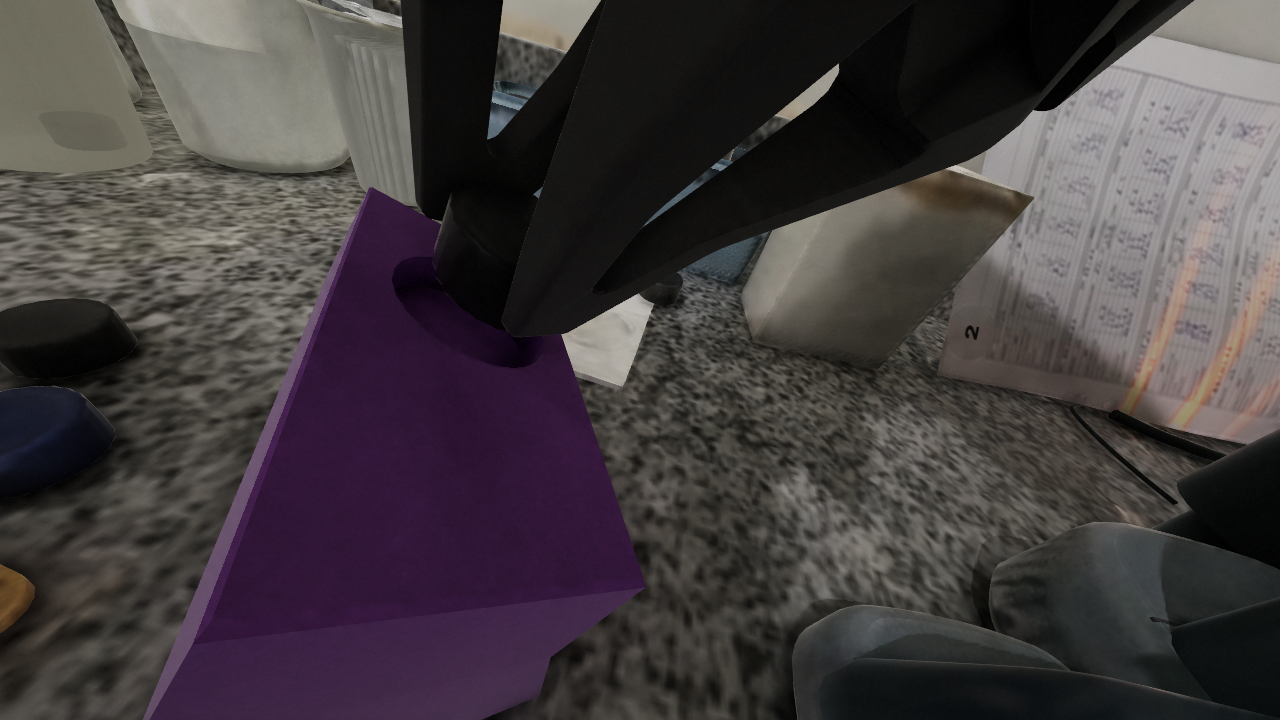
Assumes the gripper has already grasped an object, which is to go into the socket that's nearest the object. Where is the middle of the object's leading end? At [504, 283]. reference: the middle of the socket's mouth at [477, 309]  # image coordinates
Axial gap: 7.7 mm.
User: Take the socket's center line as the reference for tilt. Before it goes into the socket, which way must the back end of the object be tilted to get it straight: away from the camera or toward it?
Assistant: The back end must be tilted 14° away from the camera.
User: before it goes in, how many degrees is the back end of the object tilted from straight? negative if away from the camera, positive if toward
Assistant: +14°
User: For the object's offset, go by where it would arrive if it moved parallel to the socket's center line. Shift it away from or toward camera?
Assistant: Toward
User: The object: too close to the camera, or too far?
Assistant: Too far
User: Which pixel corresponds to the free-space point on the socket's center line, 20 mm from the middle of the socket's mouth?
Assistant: [532, 229]
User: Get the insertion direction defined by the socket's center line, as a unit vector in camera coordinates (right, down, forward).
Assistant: [-0.65, 0.68, 0.34]
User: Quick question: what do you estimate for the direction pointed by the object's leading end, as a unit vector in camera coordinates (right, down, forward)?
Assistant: [-0.59, 0.58, 0.56]
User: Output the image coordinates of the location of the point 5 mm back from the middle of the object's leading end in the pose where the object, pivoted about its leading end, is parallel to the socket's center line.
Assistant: [518, 263]
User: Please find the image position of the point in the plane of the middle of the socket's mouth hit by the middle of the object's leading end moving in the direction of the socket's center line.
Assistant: [484, 311]
